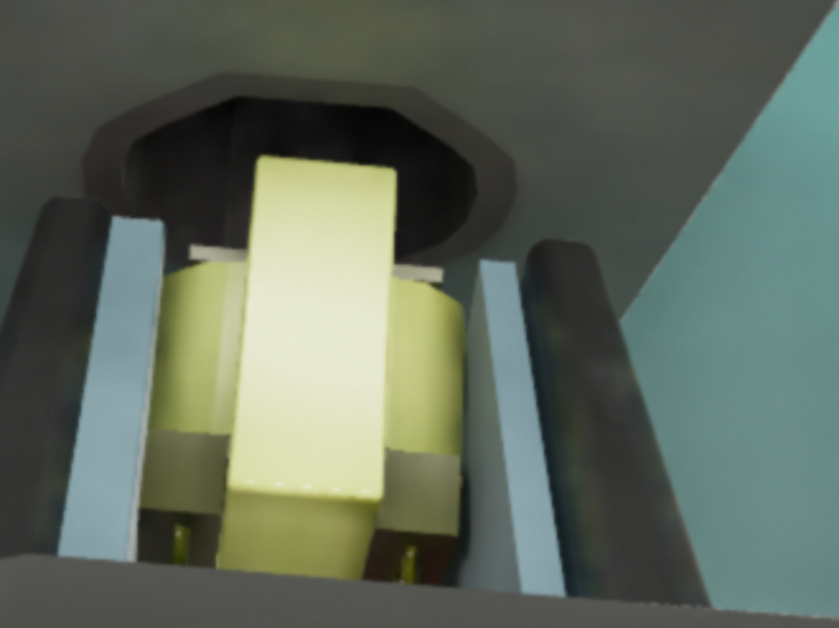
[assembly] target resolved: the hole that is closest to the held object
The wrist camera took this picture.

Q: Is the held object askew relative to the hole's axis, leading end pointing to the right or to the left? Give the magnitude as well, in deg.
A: Right, 1°
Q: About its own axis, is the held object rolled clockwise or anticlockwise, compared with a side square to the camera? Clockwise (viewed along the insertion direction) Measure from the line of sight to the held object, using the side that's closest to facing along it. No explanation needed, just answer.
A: Clockwise
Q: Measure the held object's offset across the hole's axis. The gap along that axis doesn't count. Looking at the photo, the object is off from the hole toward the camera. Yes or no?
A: Yes
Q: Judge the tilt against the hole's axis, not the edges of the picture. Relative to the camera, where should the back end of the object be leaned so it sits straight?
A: Away from the camera
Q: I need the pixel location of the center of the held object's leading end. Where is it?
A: [309, 269]
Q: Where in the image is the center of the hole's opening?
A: [298, 193]
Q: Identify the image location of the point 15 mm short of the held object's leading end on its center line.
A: [293, 495]
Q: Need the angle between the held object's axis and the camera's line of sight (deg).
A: 60°
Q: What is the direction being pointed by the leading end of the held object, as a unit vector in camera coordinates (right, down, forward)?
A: [0.05, -0.82, 0.57]
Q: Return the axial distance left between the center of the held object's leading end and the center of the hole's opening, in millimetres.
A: 6.1 mm
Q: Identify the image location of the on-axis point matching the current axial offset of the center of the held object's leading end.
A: [292, 283]
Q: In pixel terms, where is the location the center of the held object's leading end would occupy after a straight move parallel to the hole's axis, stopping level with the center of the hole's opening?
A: [314, 178]
